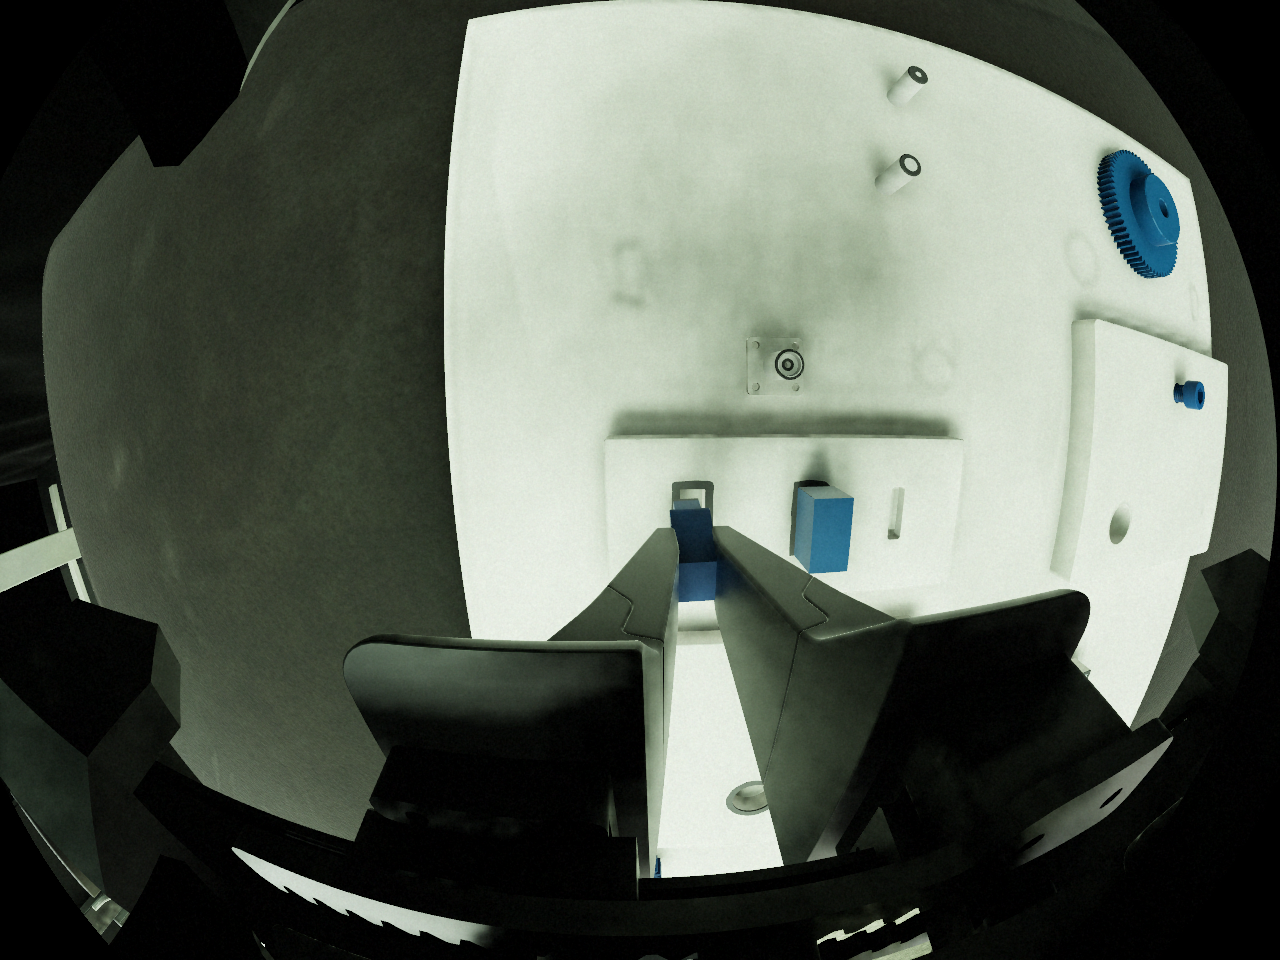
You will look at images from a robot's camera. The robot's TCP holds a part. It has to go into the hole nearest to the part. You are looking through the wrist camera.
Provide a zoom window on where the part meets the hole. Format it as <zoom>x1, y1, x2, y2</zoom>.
<zoom>620, 460, 770, 610</zoom>
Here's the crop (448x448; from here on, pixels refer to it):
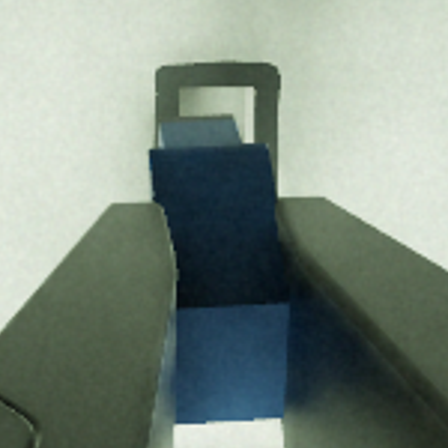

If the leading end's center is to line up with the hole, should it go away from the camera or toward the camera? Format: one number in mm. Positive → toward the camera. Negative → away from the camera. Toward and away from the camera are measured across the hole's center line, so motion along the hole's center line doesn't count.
-2.3

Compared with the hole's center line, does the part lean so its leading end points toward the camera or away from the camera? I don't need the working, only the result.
Toward

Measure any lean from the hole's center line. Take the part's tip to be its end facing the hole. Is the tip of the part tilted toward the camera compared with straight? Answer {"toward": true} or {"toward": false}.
{"toward": true}

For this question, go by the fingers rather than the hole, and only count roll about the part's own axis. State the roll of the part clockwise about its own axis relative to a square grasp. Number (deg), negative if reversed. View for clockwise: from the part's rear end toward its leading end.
-1

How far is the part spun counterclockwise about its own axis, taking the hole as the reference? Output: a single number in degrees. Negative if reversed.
2

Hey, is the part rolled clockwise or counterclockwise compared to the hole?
Counterclockwise
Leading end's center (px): (197, 212)
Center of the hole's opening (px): (216, 183)
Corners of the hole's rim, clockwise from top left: (178, 86), (256, 86), (252, 276), (177, 277)
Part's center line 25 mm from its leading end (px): (227, 359)
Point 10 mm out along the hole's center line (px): (226, 214)
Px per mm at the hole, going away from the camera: 9.8
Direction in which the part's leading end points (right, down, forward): [0.00, -0.33, 0.95]
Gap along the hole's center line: 14.6 mm
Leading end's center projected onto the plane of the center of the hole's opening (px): (186, 168)
